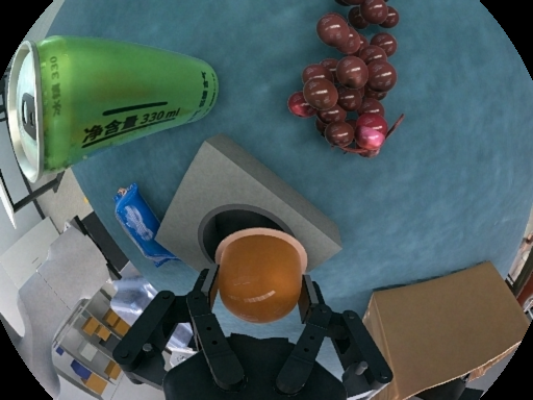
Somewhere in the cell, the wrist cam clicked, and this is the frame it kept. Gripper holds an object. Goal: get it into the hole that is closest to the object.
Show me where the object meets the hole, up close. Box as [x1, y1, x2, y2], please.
[160, 140, 390, 370]
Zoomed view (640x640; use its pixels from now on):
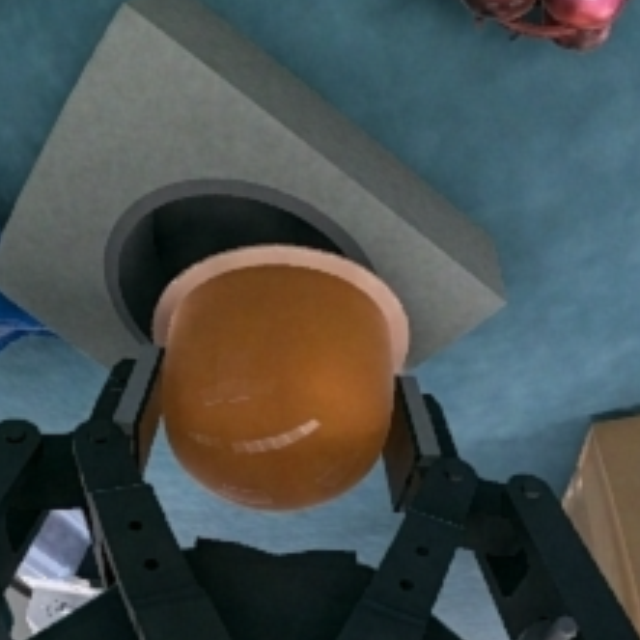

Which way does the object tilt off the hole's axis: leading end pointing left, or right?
left

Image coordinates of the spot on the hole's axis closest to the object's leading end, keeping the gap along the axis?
(229, 327)

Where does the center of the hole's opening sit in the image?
(237, 306)

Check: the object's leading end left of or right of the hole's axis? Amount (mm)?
16.8 mm right

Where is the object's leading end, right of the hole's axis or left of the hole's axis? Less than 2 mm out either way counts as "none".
right

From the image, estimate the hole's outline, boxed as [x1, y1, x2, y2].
[118, 194, 368, 391]

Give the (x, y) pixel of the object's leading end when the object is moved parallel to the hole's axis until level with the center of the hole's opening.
(285, 324)

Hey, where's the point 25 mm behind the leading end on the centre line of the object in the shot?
(276, 408)

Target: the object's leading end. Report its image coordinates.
(280, 345)

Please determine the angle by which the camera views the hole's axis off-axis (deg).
45

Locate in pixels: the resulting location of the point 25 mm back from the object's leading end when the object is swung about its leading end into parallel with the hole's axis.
(263, 405)

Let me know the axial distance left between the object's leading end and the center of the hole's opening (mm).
9.9

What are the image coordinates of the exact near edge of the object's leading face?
(315, 248)
